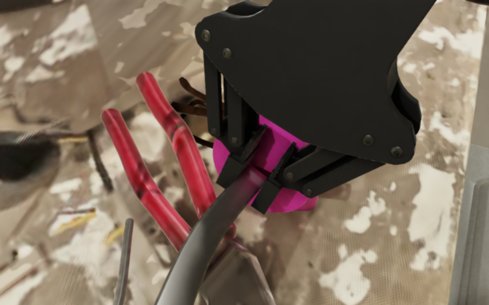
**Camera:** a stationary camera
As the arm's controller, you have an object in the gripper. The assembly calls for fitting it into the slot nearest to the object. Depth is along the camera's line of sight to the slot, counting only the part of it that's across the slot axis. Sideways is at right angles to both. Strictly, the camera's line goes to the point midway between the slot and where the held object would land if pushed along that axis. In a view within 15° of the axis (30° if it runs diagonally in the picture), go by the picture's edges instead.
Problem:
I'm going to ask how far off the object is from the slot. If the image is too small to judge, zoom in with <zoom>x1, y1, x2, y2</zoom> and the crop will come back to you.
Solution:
<zoom>180, 100, 310, 230</zoom>
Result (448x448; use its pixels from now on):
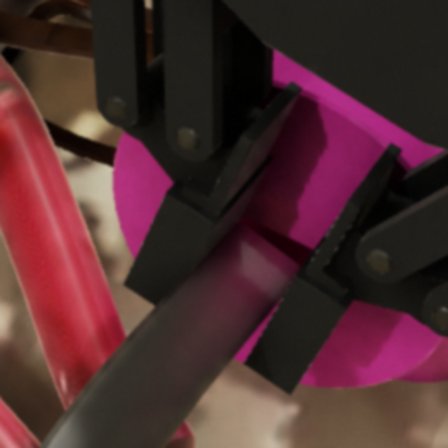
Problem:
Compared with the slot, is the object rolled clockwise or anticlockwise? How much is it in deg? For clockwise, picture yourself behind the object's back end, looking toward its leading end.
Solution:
14° clockwise
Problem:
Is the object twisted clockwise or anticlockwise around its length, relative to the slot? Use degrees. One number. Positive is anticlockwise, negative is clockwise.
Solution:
-14
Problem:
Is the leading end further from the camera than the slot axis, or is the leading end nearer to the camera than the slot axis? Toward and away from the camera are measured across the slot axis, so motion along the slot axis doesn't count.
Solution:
Nearer
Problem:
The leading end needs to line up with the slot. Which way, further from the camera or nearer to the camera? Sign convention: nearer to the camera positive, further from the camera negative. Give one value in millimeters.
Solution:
-4
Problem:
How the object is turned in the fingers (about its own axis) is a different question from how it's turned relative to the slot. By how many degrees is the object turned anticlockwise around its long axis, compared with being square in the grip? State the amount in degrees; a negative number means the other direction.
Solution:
-4
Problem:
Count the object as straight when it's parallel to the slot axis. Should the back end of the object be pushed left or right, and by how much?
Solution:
Left, 3°
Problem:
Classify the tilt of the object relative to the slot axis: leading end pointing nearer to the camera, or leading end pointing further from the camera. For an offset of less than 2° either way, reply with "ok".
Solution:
Further
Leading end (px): (266,248)
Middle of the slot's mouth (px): (274,243)
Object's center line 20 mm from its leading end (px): (215,327)
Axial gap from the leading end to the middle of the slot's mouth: 5 mm
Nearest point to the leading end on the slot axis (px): (258,265)
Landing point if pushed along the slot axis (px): (282,226)
